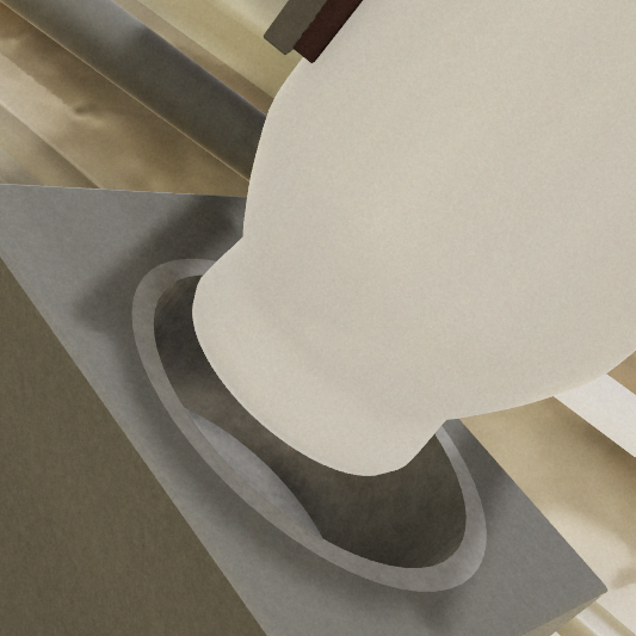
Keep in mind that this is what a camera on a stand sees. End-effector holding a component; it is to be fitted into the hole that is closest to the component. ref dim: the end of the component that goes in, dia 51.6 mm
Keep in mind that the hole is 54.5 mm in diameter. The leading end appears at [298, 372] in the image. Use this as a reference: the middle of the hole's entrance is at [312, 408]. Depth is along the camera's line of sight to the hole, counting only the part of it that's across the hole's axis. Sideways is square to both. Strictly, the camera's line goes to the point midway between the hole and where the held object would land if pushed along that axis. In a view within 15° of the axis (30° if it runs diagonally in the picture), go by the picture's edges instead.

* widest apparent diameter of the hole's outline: 391 px
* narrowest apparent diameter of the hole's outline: 174 px
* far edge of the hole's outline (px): [363, 351]
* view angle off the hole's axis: 63°
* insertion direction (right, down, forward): [-0.50, 0.70, 0.51]
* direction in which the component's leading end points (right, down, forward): [-0.51, 0.69, 0.52]
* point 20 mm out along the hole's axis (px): [402, 313]
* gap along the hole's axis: 6.5 mm
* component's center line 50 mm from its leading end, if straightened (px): [558, 89]
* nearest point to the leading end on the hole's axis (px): [340, 378]
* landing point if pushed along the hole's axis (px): [269, 403]
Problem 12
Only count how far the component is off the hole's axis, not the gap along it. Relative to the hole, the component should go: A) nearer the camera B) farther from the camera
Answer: B
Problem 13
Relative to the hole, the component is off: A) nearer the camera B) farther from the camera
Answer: A
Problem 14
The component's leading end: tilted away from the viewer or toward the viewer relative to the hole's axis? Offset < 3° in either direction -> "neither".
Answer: neither
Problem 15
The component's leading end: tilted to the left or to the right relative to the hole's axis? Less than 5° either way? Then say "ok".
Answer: ok
